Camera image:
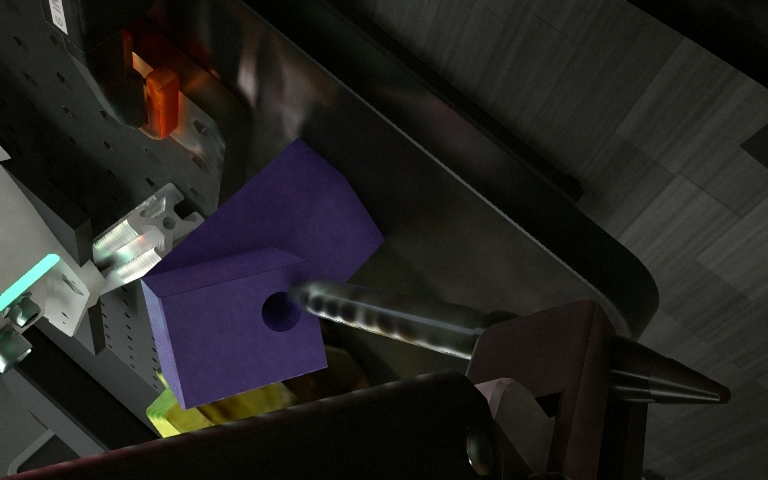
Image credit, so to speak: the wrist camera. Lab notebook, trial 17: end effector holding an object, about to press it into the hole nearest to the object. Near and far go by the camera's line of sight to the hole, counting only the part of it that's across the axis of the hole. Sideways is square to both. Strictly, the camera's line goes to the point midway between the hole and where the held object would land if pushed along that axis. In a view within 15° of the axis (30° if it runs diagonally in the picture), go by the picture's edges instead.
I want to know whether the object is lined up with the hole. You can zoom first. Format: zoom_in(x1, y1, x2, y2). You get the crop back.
zoom_in(210, 220, 370, 380)
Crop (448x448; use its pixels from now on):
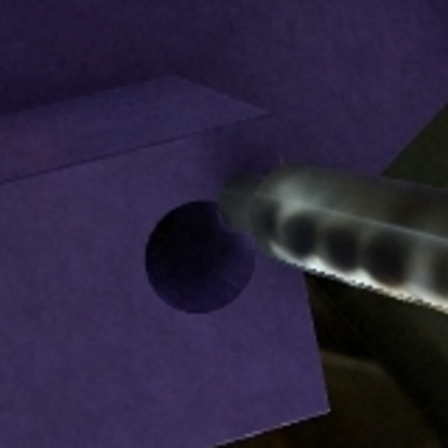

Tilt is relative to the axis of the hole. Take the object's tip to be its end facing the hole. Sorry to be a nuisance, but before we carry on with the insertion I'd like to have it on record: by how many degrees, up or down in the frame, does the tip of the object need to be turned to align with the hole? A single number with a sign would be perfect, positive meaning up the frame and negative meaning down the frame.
+5°

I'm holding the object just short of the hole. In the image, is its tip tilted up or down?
Down

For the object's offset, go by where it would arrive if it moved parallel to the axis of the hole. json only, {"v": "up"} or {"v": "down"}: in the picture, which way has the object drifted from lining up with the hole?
{"v": "up"}

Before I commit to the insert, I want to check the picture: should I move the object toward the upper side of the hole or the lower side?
Move it toward the lower side in the picture.

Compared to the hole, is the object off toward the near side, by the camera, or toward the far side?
Toward the far side, 0.6 mm.

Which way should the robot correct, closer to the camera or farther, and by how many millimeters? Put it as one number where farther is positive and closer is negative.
-0.6 mm

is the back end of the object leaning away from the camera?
yes

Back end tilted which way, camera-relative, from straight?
Away from the camera.

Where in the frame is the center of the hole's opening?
(201, 257)

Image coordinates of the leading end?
(246, 201)

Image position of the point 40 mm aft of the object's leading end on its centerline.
(424, 245)

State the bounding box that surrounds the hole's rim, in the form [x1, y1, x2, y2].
[144, 200, 256, 313]

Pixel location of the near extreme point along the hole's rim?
(152, 229)

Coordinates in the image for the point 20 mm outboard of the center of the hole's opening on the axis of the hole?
(261, 295)

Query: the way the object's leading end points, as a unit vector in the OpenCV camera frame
[-0.47, -0.04, 0.88]

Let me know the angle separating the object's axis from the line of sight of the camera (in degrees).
23°

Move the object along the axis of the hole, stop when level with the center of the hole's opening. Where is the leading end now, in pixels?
(241, 199)
